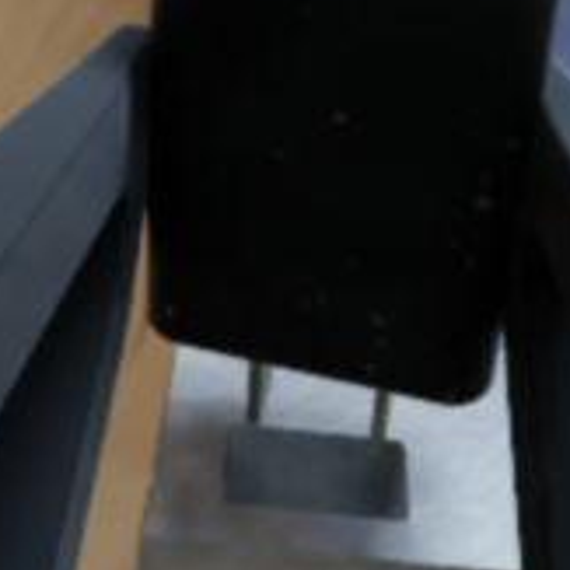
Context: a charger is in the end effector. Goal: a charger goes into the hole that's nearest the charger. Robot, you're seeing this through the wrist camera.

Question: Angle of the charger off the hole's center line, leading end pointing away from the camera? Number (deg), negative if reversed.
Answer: 7

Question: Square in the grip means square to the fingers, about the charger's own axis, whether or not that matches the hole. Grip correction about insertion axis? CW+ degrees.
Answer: -10°

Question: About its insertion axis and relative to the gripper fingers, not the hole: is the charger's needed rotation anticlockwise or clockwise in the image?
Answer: anticlockwise

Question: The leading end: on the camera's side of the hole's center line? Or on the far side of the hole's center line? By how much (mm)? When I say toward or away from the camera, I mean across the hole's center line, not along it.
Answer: 4.8 mm to the far side

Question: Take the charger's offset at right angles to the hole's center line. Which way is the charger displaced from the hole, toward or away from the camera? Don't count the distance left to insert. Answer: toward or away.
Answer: away

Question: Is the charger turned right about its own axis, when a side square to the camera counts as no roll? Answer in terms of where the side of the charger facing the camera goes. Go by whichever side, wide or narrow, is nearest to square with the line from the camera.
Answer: no

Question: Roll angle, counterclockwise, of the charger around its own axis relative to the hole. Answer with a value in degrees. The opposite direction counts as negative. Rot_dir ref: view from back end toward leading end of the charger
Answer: -11

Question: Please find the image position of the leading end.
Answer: (318, 416)

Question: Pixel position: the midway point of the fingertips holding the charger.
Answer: (332, 92)

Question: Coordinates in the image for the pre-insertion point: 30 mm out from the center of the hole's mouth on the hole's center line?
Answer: (349, 207)

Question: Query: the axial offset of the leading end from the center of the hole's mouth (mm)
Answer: 2.2

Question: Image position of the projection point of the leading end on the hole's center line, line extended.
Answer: (318, 452)

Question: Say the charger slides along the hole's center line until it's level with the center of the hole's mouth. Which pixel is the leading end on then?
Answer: (316, 434)

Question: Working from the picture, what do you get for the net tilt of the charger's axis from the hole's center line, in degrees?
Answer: 7
